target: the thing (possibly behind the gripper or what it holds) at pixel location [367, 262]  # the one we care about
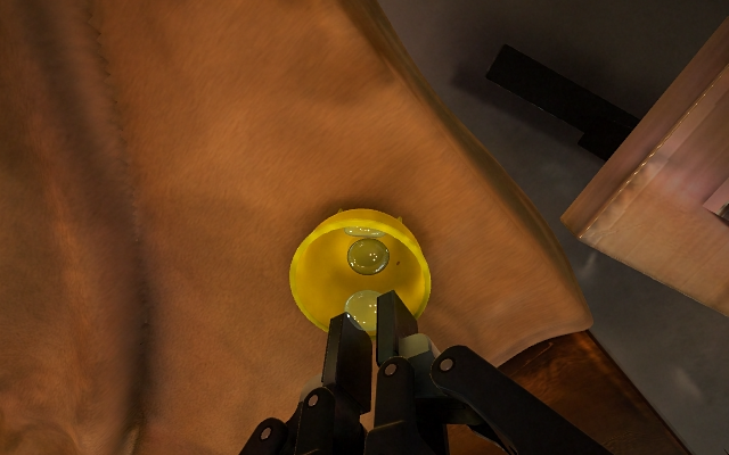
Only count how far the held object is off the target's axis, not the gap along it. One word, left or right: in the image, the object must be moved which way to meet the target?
left
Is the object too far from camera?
Yes
